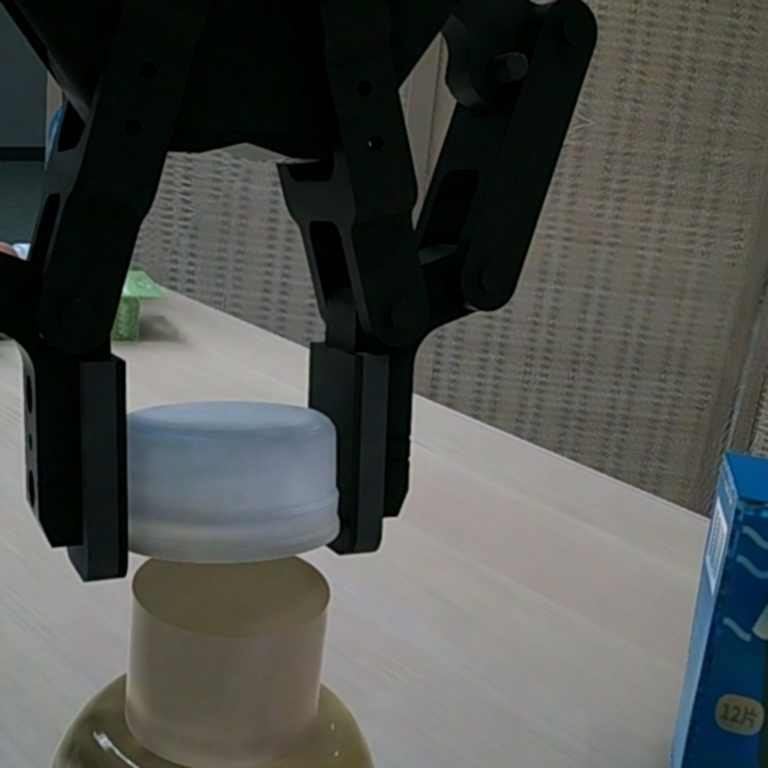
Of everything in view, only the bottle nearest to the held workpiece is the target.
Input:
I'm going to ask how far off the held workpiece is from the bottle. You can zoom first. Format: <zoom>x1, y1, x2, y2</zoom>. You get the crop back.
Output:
<zoom>0, 340, 380, 720</zoom>
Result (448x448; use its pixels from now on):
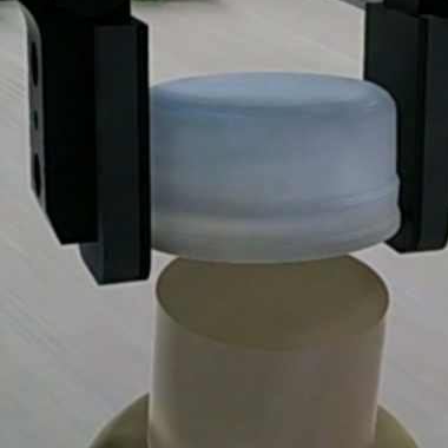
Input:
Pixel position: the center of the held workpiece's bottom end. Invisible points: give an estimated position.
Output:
[266, 225]
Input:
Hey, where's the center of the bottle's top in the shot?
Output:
[274, 289]
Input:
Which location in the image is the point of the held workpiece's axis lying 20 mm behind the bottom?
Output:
[265, 96]
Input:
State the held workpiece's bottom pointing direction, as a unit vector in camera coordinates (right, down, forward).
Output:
[-0.02, 0.99, 0.13]
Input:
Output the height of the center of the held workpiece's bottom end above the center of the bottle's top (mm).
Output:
8.1 mm
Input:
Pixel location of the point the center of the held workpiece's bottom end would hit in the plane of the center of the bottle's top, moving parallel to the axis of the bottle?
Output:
[262, 272]
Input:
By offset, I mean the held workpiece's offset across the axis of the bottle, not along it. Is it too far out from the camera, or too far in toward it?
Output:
Too far out from the camera, 5.2 mm.
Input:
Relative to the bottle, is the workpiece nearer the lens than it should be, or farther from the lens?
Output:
Farther
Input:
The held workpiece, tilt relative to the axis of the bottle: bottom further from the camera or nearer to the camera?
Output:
nearer
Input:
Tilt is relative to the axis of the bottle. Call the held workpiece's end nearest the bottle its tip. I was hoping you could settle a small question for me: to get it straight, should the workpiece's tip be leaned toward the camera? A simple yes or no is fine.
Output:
No
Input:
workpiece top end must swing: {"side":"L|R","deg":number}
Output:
{"side":"R","deg":5}
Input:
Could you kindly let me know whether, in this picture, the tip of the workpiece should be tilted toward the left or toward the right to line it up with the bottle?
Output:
The tip should be tilted toward the left.
